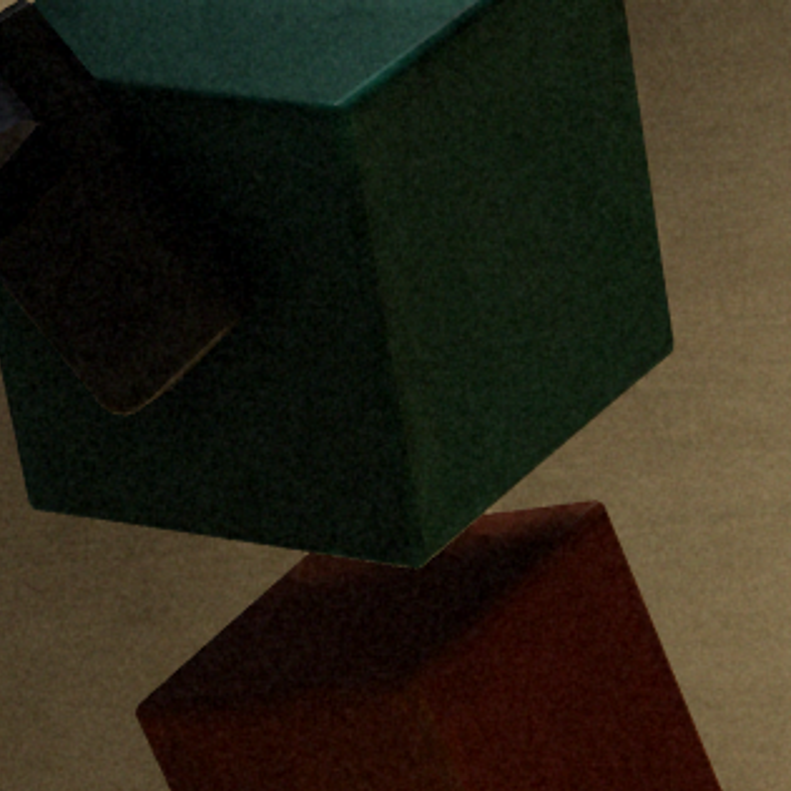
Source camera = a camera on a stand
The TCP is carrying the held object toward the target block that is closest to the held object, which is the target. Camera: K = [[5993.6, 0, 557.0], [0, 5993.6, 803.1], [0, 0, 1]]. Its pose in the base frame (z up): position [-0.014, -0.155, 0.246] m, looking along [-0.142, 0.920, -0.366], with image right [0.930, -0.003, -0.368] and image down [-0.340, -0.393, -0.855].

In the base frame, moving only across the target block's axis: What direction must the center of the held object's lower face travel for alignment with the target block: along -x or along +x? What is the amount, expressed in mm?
-x, 6.6 mm
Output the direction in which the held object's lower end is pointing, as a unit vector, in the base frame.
[-0.22, 0.11, -0.97]
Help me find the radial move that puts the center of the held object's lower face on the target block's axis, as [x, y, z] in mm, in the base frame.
[-6.6, 2.9, 0.0]
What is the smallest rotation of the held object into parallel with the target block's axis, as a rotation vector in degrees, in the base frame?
[-6, -13, 0]
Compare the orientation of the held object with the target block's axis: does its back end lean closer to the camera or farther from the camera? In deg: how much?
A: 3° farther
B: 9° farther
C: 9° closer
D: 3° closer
C
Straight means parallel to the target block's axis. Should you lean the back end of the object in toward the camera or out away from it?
away
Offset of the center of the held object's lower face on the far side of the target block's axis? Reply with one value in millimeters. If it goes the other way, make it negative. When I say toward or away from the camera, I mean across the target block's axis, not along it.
-4.0
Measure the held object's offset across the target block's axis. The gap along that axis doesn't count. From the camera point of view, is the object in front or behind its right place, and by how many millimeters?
In front, 4.0 mm
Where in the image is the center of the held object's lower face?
(355, 432)
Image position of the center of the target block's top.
(366, 601)
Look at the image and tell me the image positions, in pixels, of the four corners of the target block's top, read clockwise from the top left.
(124, 709), (329, 527), (607, 493), (407, 681)
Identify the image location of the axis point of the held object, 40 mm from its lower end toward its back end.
(289, 78)
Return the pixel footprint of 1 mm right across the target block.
9.5
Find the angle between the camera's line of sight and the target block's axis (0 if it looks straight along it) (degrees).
71°
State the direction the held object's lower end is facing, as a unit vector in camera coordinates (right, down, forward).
[0.15, 0.86, 0.49]
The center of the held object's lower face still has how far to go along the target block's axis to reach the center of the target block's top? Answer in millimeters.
18.8 mm
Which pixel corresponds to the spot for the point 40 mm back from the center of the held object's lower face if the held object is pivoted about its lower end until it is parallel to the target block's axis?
(205, 86)
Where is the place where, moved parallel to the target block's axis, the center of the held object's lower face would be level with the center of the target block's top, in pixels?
(424, 590)
